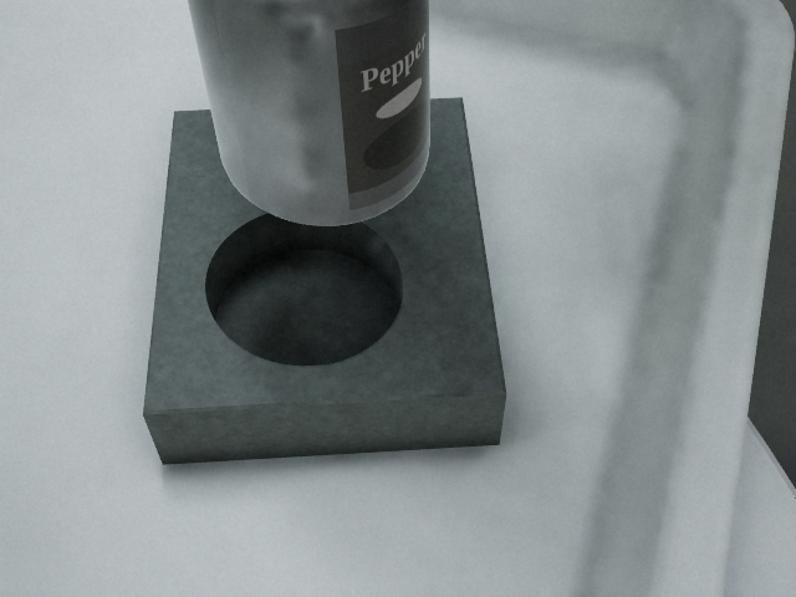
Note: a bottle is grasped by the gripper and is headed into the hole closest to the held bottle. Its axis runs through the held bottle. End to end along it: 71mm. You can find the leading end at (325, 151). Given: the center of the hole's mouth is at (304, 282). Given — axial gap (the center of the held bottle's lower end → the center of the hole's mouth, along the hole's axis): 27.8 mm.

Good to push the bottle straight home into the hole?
No. Move the bottle 7 mm left and 11 mm closer to the camera. Then push it straight in.
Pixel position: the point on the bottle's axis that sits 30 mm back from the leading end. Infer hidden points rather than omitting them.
(315, 33)
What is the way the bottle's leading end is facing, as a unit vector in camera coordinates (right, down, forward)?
[0.00, 0.60, 0.80]
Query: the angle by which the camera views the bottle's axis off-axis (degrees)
45 deg
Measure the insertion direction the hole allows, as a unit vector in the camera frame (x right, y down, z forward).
[0.01, 0.61, 0.80]
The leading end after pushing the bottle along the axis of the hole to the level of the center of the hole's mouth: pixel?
(333, 239)
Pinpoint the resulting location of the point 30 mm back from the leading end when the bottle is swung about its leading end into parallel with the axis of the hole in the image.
(314, 32)
